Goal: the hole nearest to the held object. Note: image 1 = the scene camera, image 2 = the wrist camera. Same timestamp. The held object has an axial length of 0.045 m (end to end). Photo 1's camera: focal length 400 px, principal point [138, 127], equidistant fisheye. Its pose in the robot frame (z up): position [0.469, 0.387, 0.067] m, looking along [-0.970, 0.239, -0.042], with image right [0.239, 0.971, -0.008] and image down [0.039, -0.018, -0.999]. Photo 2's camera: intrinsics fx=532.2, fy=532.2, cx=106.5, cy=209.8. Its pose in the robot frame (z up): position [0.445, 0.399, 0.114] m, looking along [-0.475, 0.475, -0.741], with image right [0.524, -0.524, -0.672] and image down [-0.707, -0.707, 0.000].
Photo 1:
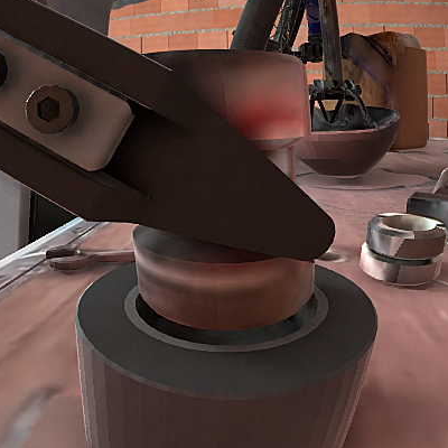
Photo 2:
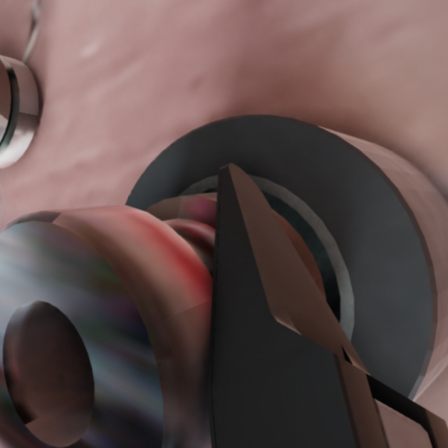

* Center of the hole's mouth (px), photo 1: [227, 300]
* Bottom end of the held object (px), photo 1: [226, 289]
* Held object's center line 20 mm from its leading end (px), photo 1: [230, 193]
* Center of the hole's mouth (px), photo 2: [237, 287]
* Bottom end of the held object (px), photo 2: [230, 291]
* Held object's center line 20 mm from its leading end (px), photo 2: [164, 307]
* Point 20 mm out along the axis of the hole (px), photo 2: [171, 302]
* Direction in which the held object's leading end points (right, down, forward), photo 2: [0.65, 0.00, 0.76]
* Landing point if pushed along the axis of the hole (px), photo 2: [236, 289]
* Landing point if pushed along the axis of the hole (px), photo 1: [226, 299]
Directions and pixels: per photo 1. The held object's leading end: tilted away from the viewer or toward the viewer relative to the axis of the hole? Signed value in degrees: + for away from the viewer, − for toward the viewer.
+1
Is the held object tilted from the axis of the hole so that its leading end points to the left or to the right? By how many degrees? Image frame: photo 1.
0°
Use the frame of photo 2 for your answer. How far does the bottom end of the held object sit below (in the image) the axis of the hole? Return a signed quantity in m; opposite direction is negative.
+0.0003
